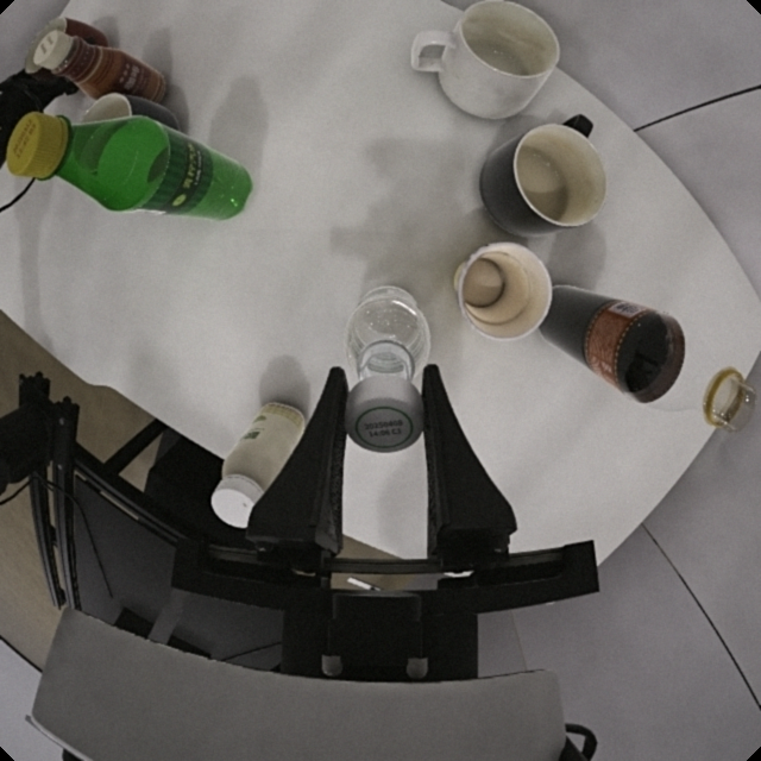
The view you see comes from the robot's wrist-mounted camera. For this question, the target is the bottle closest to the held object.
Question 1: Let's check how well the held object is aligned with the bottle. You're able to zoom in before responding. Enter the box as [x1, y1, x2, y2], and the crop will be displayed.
[330, 340, 460, 470]
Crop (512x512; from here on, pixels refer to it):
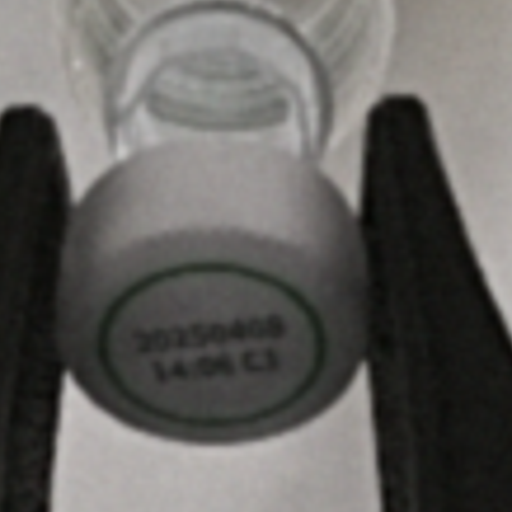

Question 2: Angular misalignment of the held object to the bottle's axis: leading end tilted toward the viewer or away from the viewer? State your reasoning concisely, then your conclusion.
If it were straight, the held object would be seen about 24° from end-on
It's seen about 41° from end-on
Its tail end leans 41 - 24 = 17° away from the viewer, so its leading end points toward the viewer
=> Toward

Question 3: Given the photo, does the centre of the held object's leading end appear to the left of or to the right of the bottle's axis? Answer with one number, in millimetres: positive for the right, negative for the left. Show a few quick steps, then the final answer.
Leading end at (214, 253), bottle at (216, 142)
Gap along the axis ≈ 34.2 mm
Pushed straight on, it lands at (217, 144)
Its miss has a component of 1.0 px to the right
Scale that way ≈ 7.92 px/mm
Offset = 1.0 / 7.92 = 0.1 mm
=> 0.1

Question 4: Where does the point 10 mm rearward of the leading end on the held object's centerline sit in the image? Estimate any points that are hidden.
(212, 319)

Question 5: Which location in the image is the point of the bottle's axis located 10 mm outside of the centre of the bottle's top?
(215, 170)

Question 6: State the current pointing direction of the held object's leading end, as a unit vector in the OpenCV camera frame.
[0.03, -0.60, 0.80]

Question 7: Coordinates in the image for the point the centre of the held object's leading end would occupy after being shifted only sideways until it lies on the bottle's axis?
(213, 251)
